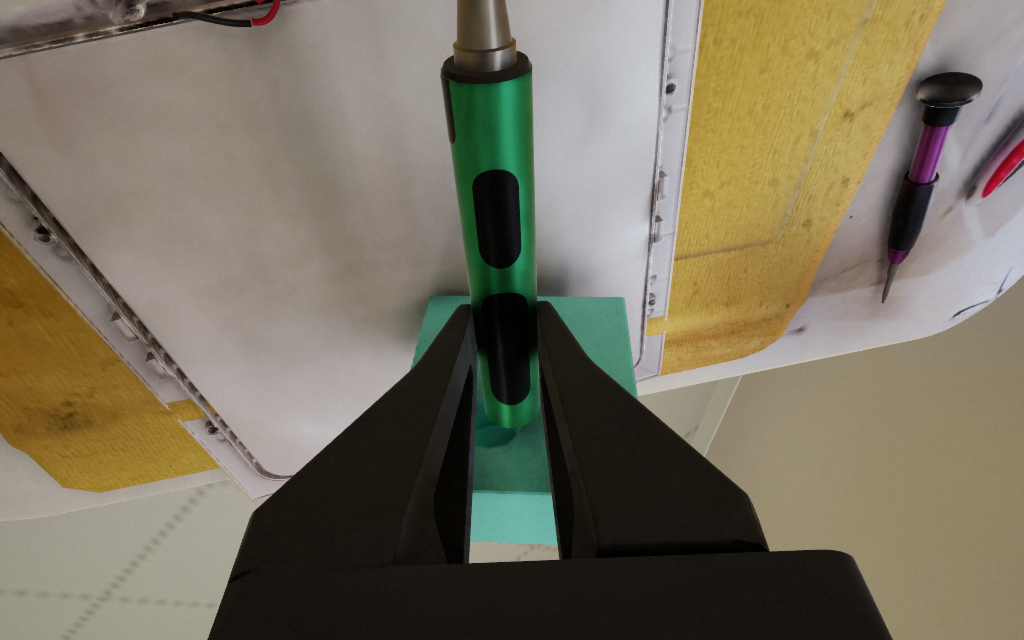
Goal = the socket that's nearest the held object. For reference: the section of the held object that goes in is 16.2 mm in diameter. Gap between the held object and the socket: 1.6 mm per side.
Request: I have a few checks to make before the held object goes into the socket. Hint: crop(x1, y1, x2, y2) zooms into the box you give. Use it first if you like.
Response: crop(330, 210, 630, 510)
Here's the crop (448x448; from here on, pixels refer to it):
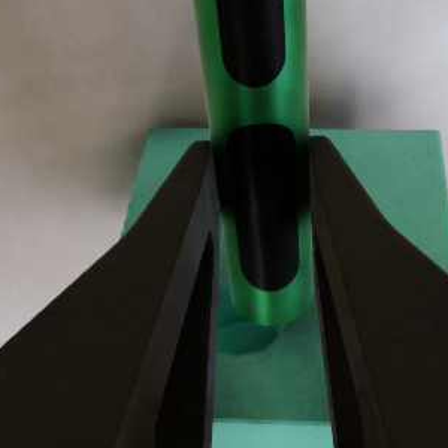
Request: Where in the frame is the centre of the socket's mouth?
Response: (239, 314)
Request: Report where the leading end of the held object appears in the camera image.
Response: (272, 294)
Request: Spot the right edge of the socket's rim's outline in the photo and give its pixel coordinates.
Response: (286, 309)
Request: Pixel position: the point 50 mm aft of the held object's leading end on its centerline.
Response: (256, 92)
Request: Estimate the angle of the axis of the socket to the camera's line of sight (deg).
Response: 37°
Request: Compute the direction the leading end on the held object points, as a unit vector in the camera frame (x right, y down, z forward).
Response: [0.05, 0.73, 0.68]
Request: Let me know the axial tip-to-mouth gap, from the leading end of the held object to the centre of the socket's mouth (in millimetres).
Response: 9 mm
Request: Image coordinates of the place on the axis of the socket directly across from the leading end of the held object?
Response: (236, 287)
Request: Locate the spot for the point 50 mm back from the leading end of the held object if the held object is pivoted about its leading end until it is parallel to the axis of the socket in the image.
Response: (258, 93)
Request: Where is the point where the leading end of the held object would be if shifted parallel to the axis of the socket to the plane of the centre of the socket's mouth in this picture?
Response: (274, 321)
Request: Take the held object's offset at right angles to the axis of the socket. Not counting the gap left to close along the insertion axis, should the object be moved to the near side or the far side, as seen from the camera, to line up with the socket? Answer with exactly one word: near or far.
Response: far
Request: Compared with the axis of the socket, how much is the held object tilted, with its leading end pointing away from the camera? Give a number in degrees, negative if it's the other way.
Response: 0
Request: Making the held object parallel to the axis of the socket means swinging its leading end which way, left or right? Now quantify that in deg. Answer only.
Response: 0°
